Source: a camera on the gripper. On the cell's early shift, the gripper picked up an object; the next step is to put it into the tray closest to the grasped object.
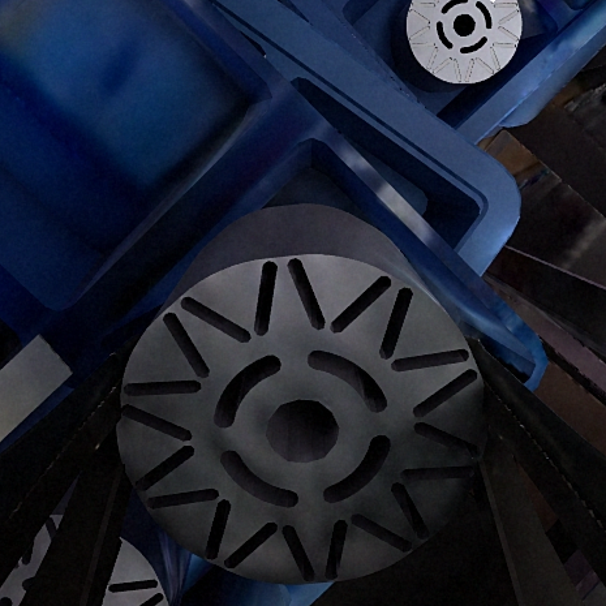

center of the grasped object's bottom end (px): (300, 323)
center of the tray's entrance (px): (319, 357)
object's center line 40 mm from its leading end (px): (302, 429)
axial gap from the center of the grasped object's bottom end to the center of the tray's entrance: 7.0 mm
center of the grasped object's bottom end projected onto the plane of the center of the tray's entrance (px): (299, 313)
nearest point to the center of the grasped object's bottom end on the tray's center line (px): (321, 369)
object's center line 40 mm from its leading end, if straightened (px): (305, 409)
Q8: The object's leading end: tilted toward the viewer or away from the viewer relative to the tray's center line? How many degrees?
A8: toward, 6°
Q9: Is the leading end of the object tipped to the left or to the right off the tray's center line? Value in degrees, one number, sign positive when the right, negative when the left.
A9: 1
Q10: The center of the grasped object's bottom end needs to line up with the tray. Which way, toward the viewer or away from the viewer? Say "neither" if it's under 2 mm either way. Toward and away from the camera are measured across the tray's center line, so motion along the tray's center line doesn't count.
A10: away
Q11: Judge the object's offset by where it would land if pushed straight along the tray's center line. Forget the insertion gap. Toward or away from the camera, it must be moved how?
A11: Away from the camera
